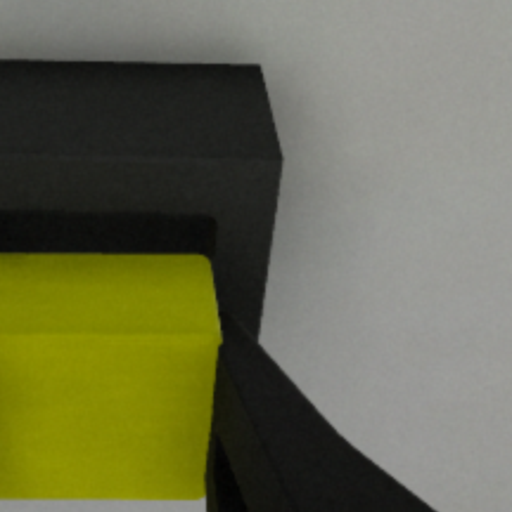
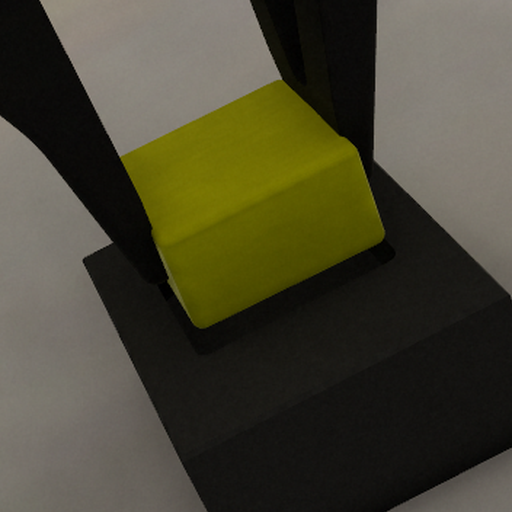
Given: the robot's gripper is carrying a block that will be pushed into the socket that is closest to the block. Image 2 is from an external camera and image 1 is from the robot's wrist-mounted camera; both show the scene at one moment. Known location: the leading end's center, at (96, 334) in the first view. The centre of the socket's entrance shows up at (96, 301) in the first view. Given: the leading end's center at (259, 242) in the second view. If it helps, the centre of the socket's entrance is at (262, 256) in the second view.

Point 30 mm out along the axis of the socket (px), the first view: (85, 502)
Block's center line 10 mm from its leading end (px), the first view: (95, 393)
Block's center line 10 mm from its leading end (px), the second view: (236, 184)
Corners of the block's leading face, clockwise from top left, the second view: (143, 243), (313, 160), (390, 241), (198, 335)
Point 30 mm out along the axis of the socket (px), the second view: (186, 80)
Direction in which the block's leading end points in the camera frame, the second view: [0.37, 0.76, 0.53]
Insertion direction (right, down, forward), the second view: [0.39, 0.74, 0.55]
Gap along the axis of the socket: 4 mm
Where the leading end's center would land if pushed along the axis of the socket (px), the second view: (268, 262)
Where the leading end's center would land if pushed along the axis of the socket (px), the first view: (97, 313)
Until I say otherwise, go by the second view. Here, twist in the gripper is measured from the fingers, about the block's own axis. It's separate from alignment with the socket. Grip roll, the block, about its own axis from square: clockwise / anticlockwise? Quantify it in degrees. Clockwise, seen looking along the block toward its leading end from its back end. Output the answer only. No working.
0°
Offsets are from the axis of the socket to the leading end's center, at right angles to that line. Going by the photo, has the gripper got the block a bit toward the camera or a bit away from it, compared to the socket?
A bit toward the camera, 2 mm.
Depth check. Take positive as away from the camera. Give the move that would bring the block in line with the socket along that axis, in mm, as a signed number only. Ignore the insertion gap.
+2
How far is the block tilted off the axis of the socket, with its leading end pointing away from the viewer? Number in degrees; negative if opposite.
-1
